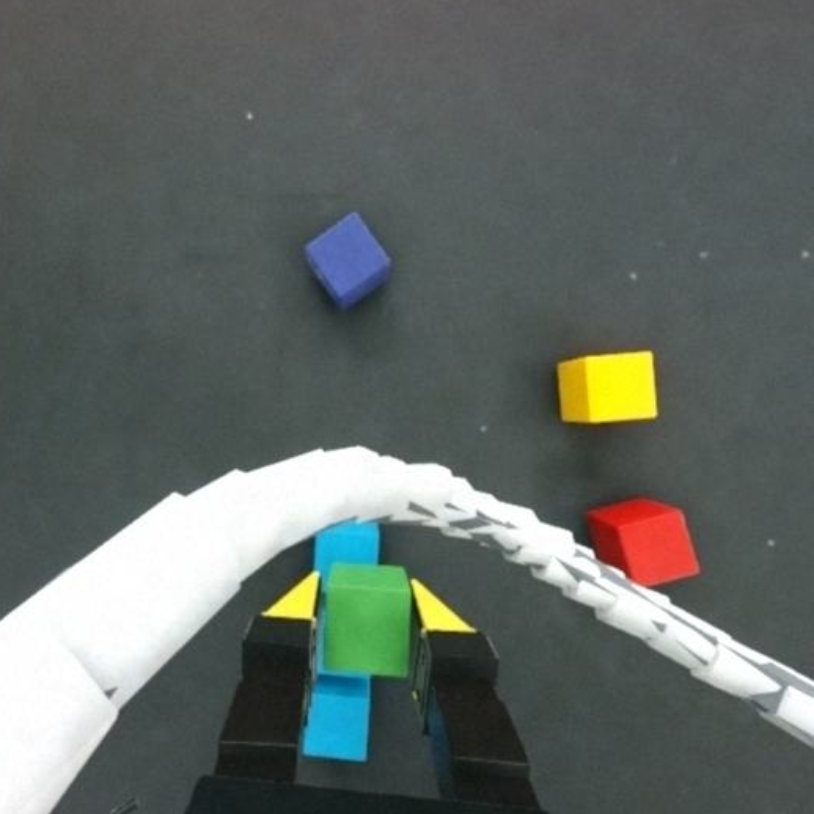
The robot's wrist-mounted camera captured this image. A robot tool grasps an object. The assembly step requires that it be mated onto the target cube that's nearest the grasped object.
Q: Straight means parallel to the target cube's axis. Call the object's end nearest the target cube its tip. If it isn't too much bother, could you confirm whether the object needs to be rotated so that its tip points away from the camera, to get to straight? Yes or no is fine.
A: No

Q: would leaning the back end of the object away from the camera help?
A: yes

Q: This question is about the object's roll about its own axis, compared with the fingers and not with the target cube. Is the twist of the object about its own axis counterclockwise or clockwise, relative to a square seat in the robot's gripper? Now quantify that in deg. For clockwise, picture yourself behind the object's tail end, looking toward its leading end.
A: 1° counterclockwise

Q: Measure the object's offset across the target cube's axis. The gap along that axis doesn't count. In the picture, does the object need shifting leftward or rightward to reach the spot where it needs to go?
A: It needs shifting leftward.

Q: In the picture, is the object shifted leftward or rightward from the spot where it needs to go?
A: It's shifted rightward.

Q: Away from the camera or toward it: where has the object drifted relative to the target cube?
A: Away from it

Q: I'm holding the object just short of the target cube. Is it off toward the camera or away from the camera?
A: It's off away from the camera.

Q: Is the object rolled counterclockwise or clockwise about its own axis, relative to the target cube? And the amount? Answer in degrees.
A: 1° counterclockwise
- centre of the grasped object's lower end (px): (366, 600)
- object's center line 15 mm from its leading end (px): (366, 614)
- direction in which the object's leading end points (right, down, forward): [0.06, 0.06, 1.00]
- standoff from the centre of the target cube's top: 26.8 mm
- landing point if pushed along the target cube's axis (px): (365, 577)
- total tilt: 4°
